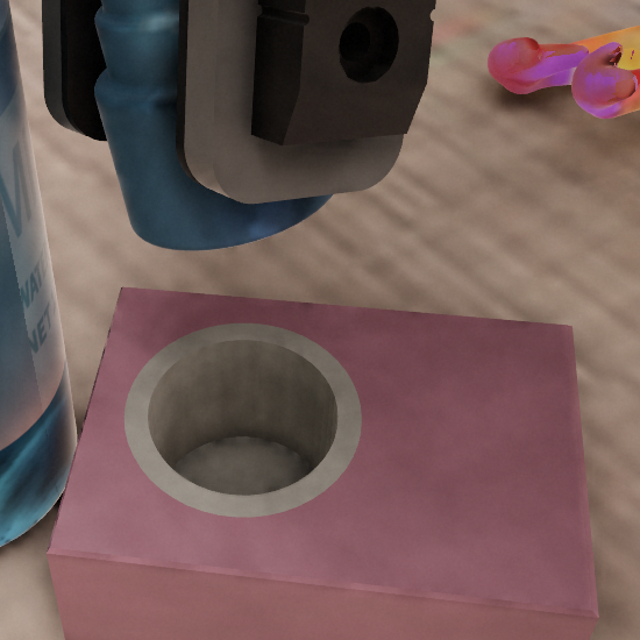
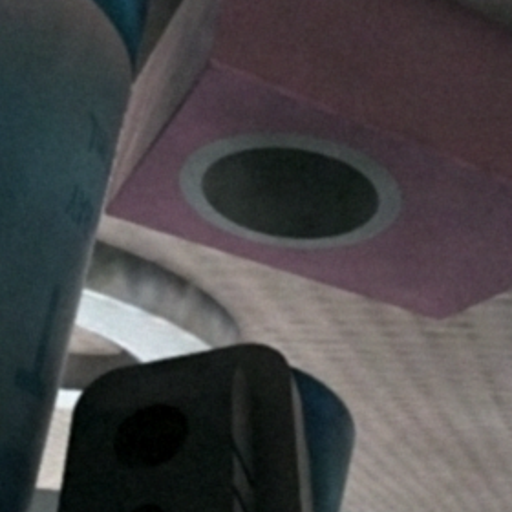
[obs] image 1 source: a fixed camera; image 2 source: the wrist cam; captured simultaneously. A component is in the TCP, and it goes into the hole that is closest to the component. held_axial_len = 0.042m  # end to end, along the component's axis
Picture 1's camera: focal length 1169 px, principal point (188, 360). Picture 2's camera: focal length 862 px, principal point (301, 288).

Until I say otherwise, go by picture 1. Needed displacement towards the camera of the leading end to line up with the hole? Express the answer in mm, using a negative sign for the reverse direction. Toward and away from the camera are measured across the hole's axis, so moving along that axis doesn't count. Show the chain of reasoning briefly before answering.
Picture 1: leading end at (235, 201), hole at (242, 413)
Picture 2: leading end at (258, 414), hole at (289, 197)
Let g be the gap along the axis, d the offset away from picture 1's camera, and s the offset to the right in picture 1
s ≈ -0.9 mm
In picture 1 it looks 23.5 mm out along the axis: 0.64 g + 0.76 d = 23.5
In picture 2 it looks 26.1 mm out along the axis: 0.88 g - 0.46 d + 0.12 s = 26.1
Solving: g = 31.9 mm, d = 4.1 mm
Final answer: +4.1

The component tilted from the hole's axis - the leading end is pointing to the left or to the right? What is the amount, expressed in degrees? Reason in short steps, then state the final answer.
Leading end at (235, 201)
10 mm back along its center line: (215, 116)
If it were straight, that would be at (234, 127)
The difference has a component of 19.7 px to the left
At about 9.44 px/mm, that's 19.7 / 9.44 = 2.1 mm
Its tail end leans asin(2.1 / 10) = 12° that way, so its leading end points to the right
Final answer: right, 12°

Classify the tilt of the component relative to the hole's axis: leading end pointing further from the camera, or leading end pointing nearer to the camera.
nearer

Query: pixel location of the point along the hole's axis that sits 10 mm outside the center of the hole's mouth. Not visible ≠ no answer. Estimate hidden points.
(243, 360)

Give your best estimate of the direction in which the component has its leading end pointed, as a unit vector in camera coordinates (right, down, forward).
[0.23, 0.84, 0.49]

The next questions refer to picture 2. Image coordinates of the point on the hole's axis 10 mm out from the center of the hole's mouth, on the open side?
(279, 263)

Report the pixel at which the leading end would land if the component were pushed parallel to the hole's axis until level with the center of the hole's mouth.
(292, 183)

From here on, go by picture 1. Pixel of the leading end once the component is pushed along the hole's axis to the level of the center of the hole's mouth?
(235, 389)

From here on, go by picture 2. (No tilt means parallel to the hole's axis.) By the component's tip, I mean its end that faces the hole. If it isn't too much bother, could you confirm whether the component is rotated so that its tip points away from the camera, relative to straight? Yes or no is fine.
Yes

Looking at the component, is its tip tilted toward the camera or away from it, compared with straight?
away

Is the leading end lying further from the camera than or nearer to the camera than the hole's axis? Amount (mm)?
nearer, 4.1 mm
